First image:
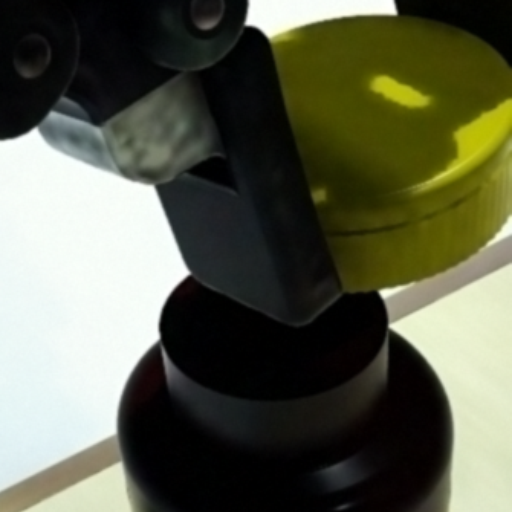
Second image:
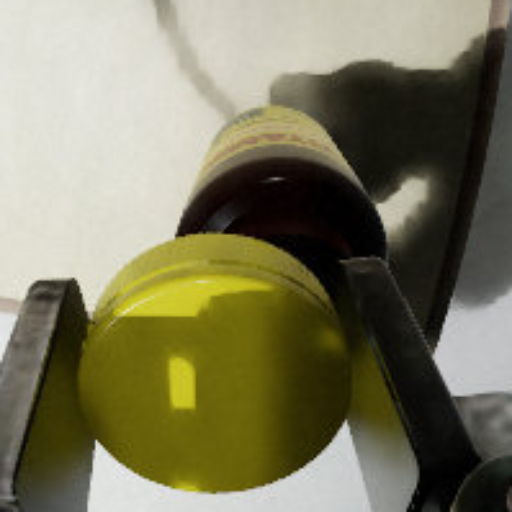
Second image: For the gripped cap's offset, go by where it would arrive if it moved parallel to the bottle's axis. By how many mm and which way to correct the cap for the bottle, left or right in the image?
12.4 mm right
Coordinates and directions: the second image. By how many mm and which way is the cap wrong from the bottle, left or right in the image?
12.4 mm left
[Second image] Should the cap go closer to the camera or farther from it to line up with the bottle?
Farther
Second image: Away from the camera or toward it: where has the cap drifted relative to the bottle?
Toward it
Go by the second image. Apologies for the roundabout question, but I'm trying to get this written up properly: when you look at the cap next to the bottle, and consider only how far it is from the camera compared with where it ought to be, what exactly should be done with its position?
Move it farther from the camera
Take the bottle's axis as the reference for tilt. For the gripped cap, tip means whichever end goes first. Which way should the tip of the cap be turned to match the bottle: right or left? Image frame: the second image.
Right
